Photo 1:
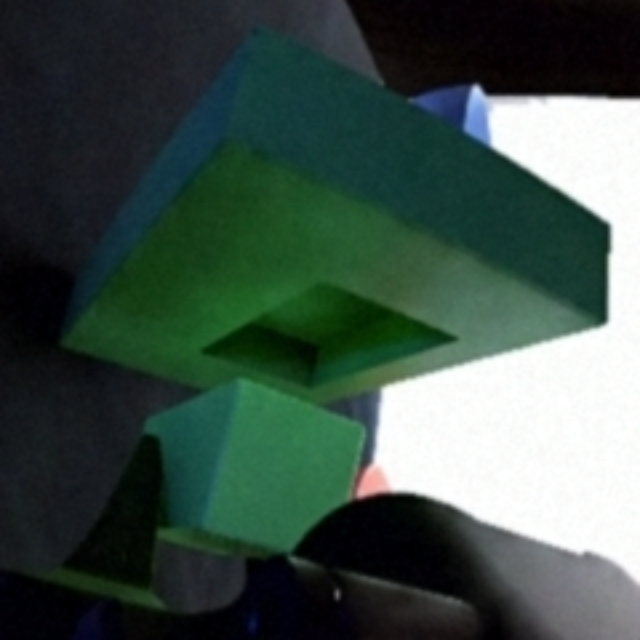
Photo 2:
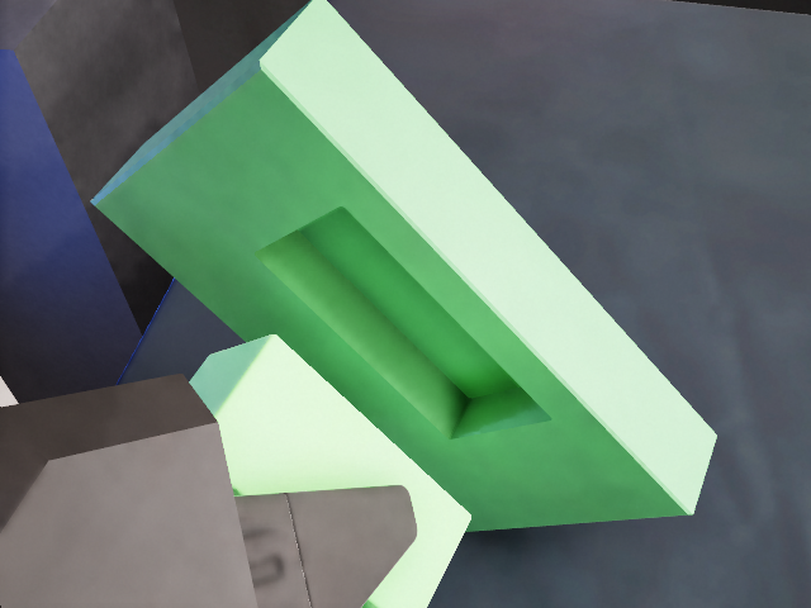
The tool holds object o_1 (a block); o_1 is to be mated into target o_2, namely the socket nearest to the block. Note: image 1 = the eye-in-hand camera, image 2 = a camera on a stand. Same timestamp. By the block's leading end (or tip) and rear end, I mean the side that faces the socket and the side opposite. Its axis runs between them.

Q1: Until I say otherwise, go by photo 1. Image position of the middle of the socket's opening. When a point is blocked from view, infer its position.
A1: [314, 345]
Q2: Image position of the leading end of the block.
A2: [242, 420]
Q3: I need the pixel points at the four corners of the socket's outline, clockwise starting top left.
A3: [198, 351], [321, 280], [462, 339], [310, 388]
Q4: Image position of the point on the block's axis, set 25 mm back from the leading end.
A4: [214, 528]
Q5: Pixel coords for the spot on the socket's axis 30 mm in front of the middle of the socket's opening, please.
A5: [290, 470]
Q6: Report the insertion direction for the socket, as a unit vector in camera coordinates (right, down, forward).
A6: [0.18, -0.96, 0.19]
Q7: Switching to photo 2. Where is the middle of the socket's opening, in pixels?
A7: [401, 336]
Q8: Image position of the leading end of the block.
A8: [341, 434]
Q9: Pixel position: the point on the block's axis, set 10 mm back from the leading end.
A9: [317, 472]
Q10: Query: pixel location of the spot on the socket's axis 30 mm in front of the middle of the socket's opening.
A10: [337, 447]
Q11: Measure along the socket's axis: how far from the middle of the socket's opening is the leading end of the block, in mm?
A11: 21.1 mm
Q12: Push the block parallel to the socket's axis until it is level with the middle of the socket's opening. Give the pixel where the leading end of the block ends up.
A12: [384, 360]
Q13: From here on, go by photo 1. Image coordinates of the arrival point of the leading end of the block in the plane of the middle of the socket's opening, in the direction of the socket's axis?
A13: [260, 334]
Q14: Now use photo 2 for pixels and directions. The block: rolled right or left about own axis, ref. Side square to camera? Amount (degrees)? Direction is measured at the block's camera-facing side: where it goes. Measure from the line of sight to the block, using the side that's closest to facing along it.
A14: Right, 25°
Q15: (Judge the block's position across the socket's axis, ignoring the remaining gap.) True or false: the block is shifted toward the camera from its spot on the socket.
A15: False
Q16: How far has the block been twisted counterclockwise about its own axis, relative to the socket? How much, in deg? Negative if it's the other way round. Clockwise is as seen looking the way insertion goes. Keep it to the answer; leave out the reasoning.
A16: 0
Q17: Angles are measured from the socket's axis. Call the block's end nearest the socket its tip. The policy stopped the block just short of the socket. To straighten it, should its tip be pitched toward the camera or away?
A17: Its tip should be pitched away from the camera.
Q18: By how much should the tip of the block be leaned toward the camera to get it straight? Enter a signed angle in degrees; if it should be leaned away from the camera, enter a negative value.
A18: -3°
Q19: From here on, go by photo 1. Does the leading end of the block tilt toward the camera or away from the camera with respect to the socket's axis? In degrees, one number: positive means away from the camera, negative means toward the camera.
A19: 1
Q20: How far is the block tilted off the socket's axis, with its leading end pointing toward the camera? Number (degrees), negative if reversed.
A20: -1
